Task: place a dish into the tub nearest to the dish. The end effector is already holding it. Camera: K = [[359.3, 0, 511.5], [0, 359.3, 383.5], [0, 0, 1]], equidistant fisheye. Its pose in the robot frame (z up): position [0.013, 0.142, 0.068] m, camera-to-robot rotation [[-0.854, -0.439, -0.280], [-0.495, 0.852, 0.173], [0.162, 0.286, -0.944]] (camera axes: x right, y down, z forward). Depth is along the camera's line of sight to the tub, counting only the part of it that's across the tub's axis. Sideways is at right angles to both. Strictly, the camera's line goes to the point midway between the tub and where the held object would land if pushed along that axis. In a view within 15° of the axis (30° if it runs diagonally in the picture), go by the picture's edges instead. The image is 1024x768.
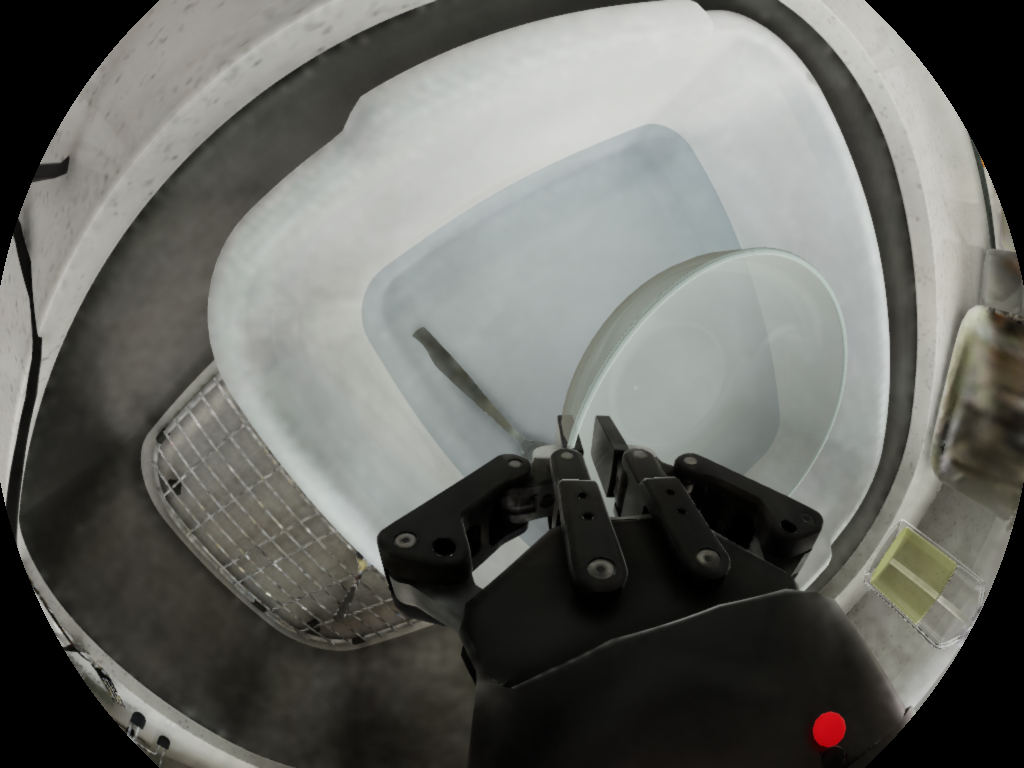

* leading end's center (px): (674, 387)
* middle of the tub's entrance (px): (644, 391)
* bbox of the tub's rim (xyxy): [324, 104, 795, 603]
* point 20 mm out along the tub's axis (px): (659, 400)
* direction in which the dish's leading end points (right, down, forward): [-0.14, -0.41, 0.90]
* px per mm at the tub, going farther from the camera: 1.2
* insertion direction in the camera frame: [-0.16, -0.29, 0.94]
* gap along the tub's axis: 25.1 mm
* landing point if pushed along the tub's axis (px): (654, 376)
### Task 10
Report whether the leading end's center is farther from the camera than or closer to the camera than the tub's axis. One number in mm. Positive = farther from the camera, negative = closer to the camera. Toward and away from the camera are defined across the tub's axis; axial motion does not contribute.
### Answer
1.7
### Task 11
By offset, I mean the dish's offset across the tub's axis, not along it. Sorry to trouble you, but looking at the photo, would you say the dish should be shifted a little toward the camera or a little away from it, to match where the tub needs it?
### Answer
toward
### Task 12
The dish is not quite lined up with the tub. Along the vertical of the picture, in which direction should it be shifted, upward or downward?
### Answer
Downward
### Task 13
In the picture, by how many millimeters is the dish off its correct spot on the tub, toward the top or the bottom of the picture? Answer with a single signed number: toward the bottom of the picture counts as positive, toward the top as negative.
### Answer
-12.5 mm
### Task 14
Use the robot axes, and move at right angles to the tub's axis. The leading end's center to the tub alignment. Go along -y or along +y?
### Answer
+y
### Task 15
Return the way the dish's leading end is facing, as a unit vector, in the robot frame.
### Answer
[0.05, -0.12, -0.99]
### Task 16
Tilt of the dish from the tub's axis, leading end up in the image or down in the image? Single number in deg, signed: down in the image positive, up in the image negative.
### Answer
-7
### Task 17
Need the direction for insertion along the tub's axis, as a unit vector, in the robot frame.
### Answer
[0.00, 0.00, -1.00]
